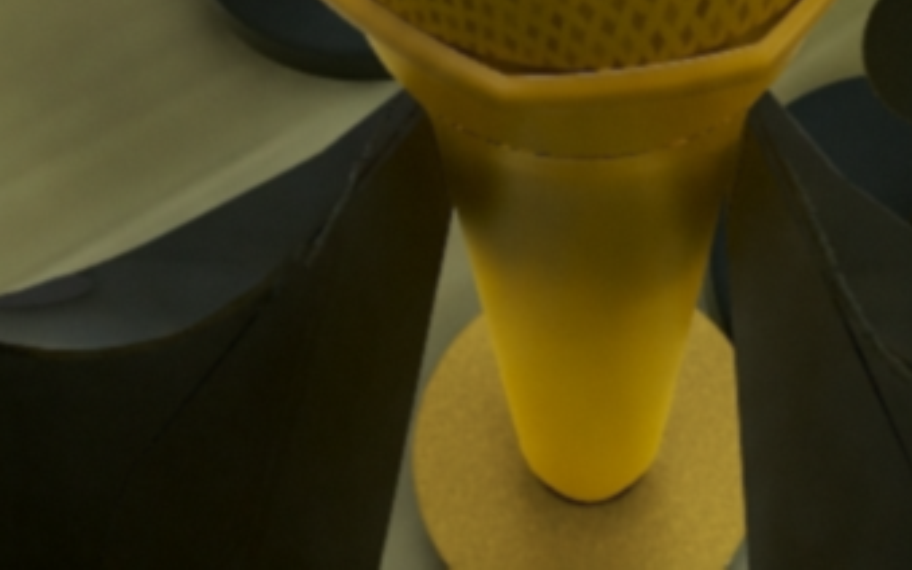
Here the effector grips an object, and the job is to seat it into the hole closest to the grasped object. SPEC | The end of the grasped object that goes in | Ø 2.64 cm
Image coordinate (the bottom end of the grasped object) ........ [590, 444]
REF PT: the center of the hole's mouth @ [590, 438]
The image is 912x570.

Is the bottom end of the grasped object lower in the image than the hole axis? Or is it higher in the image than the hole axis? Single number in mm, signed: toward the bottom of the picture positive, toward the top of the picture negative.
2

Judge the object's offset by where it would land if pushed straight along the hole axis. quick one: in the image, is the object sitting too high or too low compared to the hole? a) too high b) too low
b
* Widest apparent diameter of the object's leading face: 113 px
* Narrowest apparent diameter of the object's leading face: 109 px
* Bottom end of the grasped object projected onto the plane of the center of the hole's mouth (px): [590, 449]

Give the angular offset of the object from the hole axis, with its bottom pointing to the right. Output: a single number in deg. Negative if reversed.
0

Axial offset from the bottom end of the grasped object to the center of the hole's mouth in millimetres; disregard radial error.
Unclear when looking along the axis: probably 0 to 20 mm. A look from the side would settle it.
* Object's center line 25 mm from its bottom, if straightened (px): [589, 414]
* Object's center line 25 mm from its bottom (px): [590, 414]
